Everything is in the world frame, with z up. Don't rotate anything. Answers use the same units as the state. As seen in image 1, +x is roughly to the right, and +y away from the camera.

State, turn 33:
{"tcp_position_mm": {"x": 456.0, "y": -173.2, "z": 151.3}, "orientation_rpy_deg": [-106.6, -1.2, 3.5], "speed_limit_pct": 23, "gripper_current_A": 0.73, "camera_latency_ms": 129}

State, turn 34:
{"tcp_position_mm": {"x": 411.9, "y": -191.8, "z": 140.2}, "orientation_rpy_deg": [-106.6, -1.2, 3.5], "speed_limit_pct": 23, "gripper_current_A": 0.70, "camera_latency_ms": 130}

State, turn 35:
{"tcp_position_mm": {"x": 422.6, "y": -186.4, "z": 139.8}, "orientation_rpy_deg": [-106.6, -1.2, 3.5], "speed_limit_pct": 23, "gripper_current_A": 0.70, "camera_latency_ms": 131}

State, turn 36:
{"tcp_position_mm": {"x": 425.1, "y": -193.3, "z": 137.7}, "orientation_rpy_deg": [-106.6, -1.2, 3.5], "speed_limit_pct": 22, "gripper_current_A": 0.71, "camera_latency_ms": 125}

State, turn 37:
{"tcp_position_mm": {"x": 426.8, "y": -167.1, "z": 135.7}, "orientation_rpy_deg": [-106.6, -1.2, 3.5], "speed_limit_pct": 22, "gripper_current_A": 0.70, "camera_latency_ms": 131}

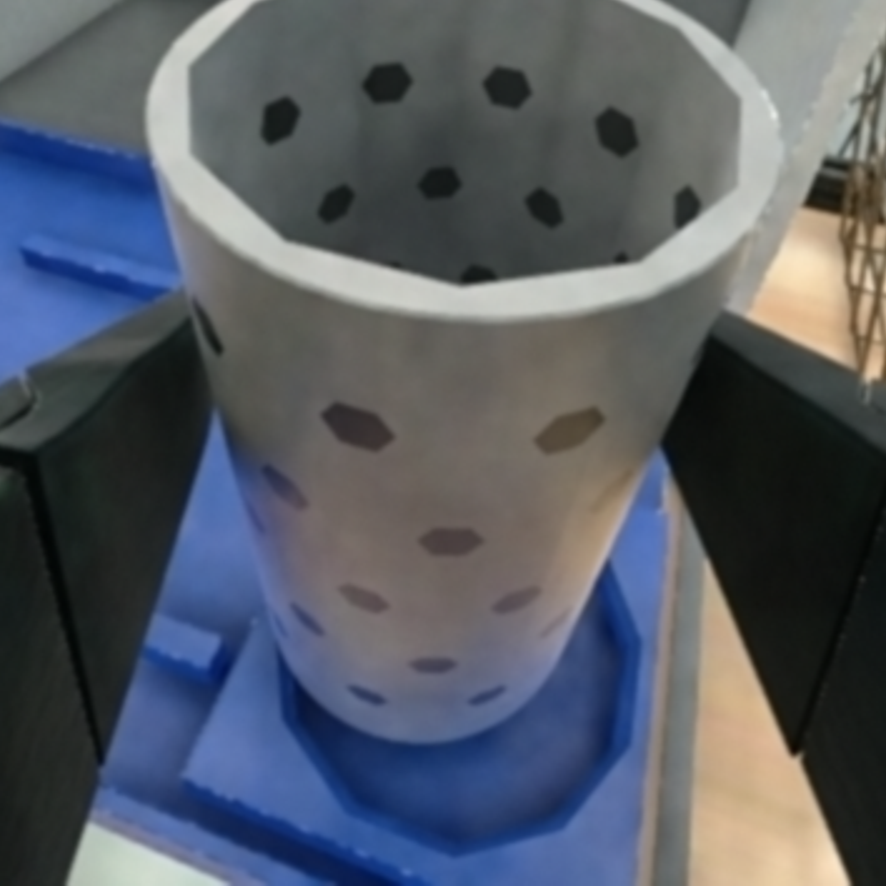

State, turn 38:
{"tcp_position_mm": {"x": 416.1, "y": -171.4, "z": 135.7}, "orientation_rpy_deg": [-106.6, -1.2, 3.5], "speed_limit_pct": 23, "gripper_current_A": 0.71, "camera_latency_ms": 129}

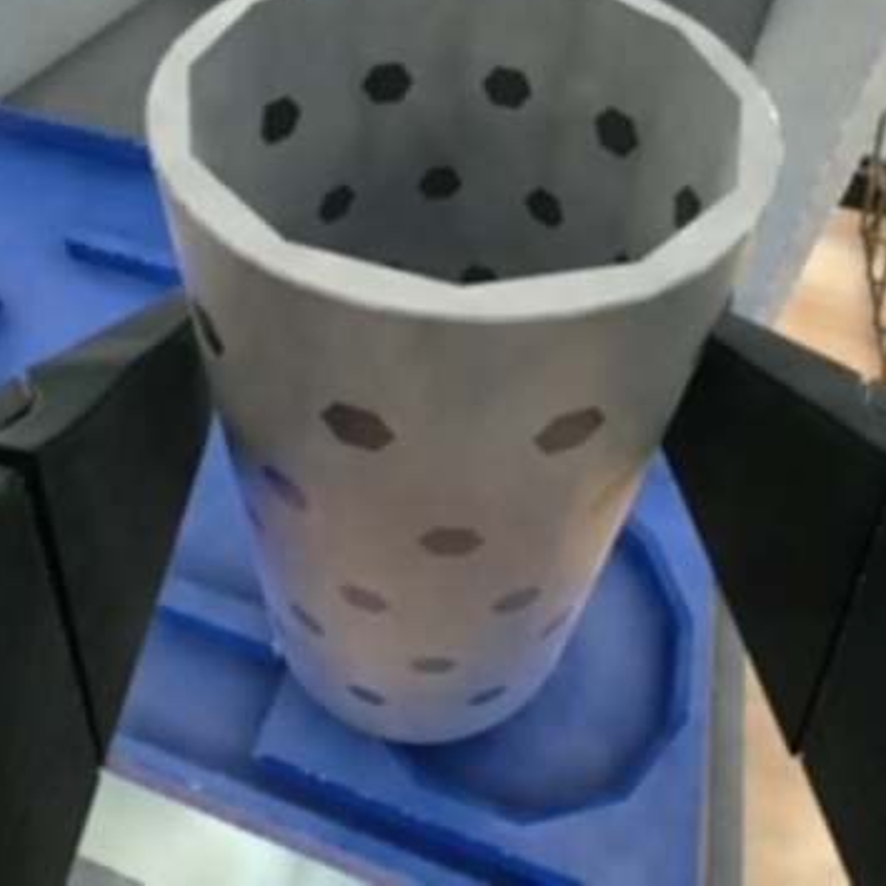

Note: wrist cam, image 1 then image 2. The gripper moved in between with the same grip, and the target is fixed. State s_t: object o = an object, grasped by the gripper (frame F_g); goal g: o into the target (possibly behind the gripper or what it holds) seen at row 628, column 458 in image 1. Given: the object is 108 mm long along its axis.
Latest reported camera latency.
129 ms

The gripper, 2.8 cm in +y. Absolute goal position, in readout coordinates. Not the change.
{"x": 416.1, "y": -143.4, "z": 135.7}

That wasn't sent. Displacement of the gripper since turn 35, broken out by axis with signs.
{"x": -6.5, "y": 15.0, "z": -4.1}
